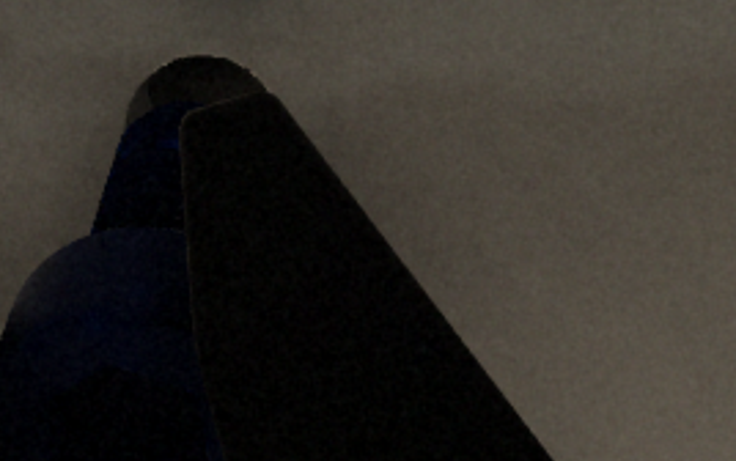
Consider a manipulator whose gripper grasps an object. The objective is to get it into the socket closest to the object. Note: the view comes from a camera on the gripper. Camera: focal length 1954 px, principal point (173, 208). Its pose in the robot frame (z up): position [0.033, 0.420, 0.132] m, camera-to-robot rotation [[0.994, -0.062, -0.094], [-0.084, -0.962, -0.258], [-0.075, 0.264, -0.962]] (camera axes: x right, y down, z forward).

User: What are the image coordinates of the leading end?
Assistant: (189, 165)

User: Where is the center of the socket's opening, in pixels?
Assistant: (202, 131)

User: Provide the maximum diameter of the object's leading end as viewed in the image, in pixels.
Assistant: 149 px

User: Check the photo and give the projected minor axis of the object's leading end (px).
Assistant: 134 px

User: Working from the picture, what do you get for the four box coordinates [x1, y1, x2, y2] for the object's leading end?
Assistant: [115, 96, 263, 233]

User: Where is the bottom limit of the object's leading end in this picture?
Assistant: (190, 233)

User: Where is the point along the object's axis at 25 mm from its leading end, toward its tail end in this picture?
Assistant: (134, 402)

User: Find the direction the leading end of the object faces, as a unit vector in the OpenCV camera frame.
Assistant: [0.10, -0.43, 0.90]

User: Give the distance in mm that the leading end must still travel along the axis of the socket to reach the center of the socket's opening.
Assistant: Hard to tell when looking along the axis: probably 4 to 17 mm. A side view would help.

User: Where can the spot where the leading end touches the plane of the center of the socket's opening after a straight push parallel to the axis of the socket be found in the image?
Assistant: (199, 128)

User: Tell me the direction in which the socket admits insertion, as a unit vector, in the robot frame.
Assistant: [0.00, 0.00, -1.00]

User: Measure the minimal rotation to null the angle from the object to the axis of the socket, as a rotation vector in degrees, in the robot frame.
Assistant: [-10, 2, 0]

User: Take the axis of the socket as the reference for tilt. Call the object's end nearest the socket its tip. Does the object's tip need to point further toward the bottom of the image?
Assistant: Yes

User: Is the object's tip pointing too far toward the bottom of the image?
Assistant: No

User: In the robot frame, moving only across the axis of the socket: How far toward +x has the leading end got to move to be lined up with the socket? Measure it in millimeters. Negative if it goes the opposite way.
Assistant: 0.2
